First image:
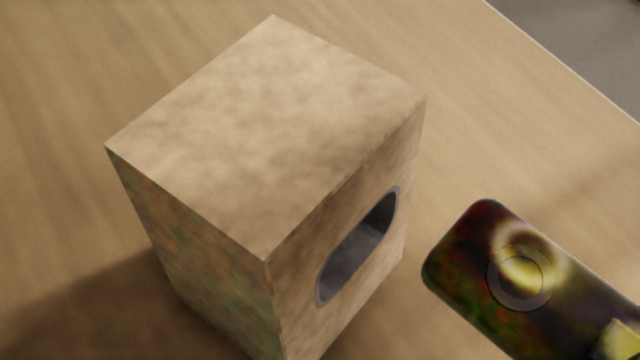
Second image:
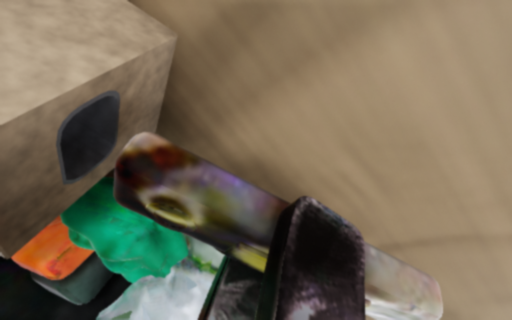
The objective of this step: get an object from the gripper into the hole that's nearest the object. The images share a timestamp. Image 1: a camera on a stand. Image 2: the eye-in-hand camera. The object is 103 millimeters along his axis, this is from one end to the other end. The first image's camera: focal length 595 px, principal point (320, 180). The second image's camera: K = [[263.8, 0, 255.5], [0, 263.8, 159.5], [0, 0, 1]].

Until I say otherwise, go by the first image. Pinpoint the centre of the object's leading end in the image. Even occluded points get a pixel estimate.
(447, 232)

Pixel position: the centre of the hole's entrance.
(359, 246)

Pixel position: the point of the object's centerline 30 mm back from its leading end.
(559, 320)

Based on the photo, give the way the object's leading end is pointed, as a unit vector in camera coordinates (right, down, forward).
[-0.74, -0.61, 0.28]

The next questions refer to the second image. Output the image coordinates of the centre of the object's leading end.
(122, 163)

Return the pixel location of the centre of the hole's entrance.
(91, 140)

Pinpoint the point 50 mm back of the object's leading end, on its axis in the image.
(281, 240)

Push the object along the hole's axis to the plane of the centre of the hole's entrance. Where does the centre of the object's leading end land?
(67, 129)

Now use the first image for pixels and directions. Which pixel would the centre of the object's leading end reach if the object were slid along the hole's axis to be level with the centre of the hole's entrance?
(388, 196)

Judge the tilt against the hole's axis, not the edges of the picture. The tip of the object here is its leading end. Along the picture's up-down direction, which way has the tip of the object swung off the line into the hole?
Upward

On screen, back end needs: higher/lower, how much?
Higher, 7°

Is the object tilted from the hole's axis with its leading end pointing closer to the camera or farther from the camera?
closer
